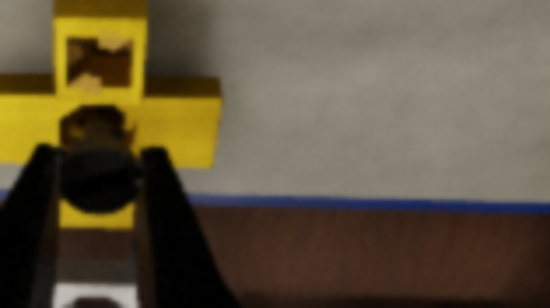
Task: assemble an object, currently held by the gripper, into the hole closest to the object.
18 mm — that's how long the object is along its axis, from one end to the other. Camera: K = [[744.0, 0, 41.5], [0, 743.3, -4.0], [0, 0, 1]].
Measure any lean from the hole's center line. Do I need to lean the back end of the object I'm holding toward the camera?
No.
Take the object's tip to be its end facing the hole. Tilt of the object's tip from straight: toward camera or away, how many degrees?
Away, 14°
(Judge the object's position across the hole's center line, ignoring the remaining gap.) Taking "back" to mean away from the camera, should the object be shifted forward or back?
back
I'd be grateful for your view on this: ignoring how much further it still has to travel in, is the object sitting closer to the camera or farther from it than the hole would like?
closer
